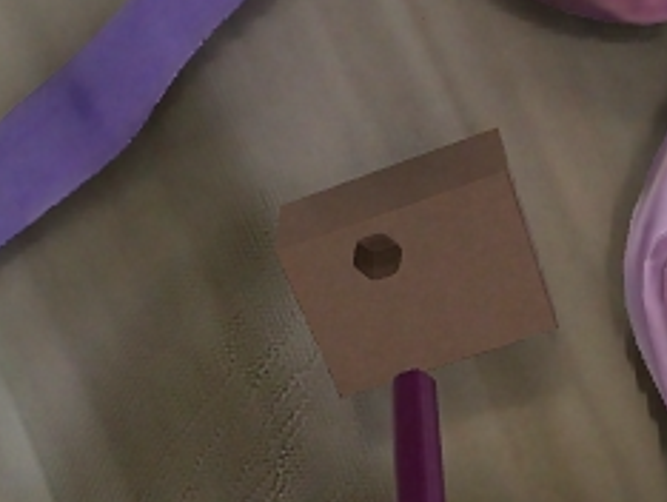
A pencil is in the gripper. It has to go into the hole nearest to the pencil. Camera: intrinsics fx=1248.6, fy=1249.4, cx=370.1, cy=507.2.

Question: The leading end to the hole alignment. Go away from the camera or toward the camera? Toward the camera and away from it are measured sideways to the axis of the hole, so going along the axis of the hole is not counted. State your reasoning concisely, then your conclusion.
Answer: Leading end at (413, 386), hole at (377, 257)
Gap along the axis ≈ 45.4 mm
Pushed straight in, it lands at (407, 271)
Its miss has a component of 15.2 px away from the camera
Scale that way ≈ 4.56 px/mm
Offset = 15.2 / 4.56 = 3.3 mm
So: toward
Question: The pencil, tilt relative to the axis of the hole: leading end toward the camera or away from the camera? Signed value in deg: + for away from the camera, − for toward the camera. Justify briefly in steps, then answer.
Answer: If it were straight, the pencil would be seen about 31° from end-on
It's seen about 35° from end-on
Its back end leans 35 - 31 = 4° away from the camera, so its leading end points toward the camera
So: -4
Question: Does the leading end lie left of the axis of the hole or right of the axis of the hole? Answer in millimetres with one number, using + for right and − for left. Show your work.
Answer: Leading end at (413, 386), hole at (377, 257)
Gap along the axis ≈ 45.4 mm
Pushed straight in, it lands at (407, 271)
Its miss has a component of 29.3 px right
Scale that way ≈ 4.95 px/mm
Offset = 29.3 / 4.95 = 5.9 mm
So: 5.9
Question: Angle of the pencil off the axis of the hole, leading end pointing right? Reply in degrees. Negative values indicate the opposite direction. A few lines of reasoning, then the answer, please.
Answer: Leading end at (413, 386)
20 mm back along its center line: (417, 458)
If it were straight, that would be at (416, 450)
The difference has a component of 0.8 px right
At about 6.22 px/mm, that's 0.8 / 6.22 = 0.1 mm
Its back end leans asin(0.1 / 20) = 0° that way
So: 0
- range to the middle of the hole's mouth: 25.6 cm
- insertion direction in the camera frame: [0.00, -0.59, 0.81]
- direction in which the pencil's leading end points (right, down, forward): [-0.01, -0.65, 0.76]
